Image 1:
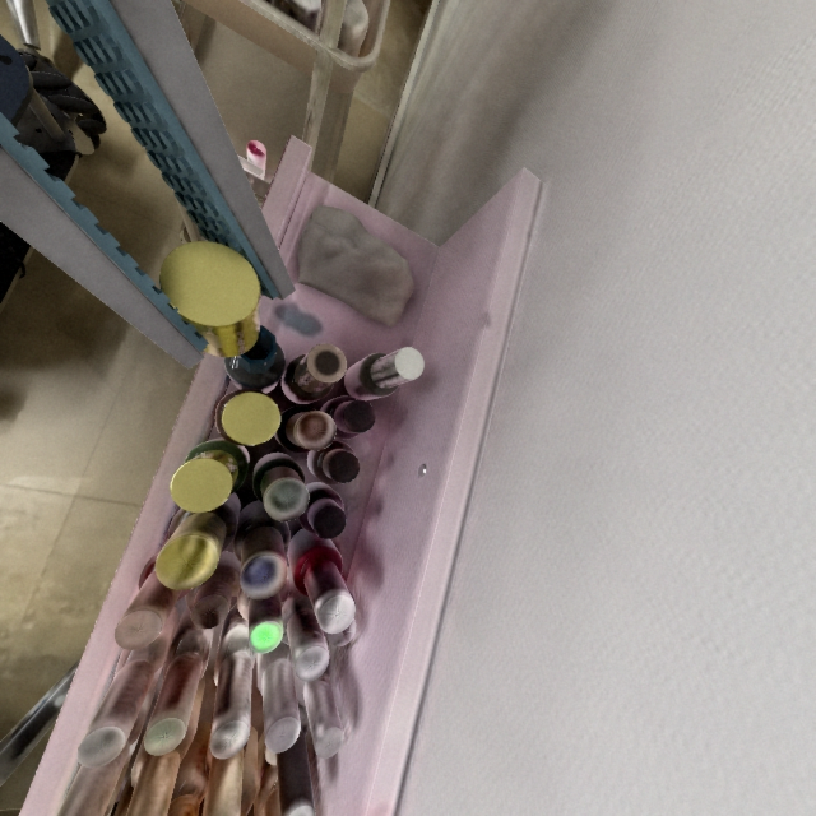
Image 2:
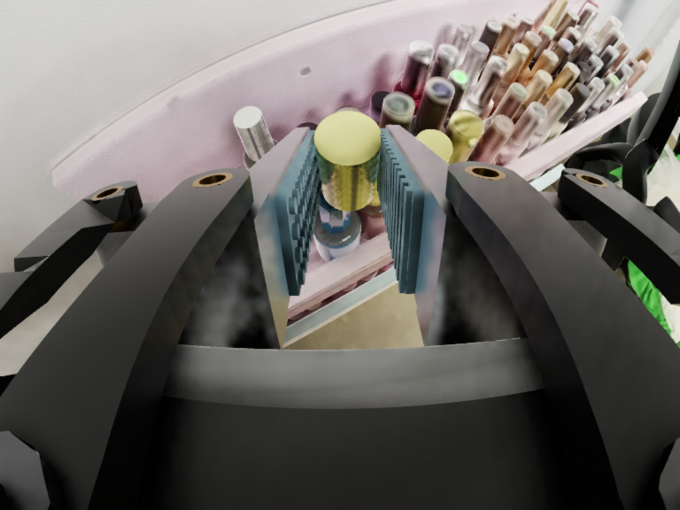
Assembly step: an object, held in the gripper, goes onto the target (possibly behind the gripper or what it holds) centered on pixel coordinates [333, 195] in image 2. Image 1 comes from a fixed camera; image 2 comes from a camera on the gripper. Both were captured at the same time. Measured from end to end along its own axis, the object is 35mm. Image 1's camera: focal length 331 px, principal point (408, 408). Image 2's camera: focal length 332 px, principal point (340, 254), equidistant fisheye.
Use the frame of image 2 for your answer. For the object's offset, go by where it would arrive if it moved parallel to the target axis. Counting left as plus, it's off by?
-6 mm
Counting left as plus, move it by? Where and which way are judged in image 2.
6 mm
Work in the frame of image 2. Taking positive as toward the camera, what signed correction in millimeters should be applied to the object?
-7 mm
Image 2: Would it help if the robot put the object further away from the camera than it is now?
Yes
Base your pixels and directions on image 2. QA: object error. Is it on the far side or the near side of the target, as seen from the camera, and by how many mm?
Near side, 7 mm
